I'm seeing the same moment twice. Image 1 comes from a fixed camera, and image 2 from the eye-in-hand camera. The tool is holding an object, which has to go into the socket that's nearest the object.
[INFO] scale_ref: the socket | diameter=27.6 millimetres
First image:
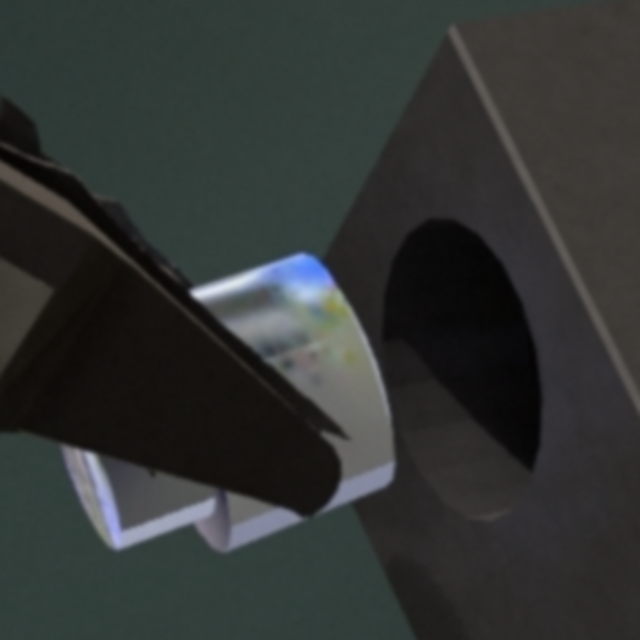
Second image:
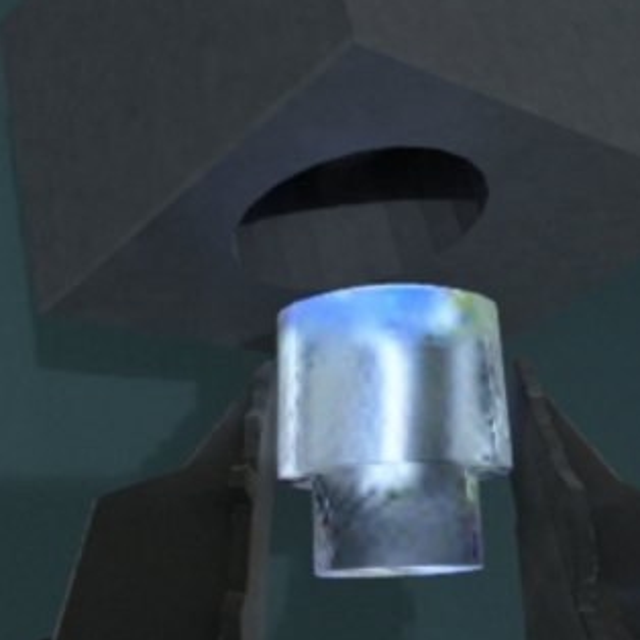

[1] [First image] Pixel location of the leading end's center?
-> (353, 366)
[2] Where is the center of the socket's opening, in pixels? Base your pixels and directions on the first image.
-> (460, 369)
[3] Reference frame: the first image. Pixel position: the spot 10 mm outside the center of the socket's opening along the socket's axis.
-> (365, 388)
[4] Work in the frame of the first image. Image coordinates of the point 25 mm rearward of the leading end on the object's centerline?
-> (95, 461)
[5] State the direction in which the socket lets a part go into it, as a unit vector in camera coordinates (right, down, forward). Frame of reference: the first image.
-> [0.85, -0.20, 0.49]
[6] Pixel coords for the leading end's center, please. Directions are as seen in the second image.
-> (386, 304)
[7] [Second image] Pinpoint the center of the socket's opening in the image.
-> (361, 223)
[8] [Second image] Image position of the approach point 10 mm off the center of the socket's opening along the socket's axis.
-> (384, 305)
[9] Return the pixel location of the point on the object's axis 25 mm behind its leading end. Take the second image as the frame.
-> (399, 559)
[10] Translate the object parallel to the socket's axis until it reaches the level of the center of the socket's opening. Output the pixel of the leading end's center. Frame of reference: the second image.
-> (360, 212)
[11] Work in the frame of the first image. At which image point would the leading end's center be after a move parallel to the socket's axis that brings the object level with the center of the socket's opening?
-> (459, 346)
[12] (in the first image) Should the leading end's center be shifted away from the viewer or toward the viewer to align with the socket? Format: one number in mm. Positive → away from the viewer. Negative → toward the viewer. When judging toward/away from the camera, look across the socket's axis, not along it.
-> +1
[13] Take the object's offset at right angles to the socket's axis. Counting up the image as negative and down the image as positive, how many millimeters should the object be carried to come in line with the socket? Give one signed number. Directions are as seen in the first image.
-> +2 mm
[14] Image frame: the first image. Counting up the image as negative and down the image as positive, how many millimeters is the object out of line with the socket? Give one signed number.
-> -2 mm
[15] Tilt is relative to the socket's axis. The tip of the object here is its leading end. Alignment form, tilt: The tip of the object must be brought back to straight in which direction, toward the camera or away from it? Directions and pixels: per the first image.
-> The tip must be brought back 14° away from the camera.
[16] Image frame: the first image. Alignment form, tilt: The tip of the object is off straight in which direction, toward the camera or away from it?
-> The tip is off straight by 14° toward the camera.
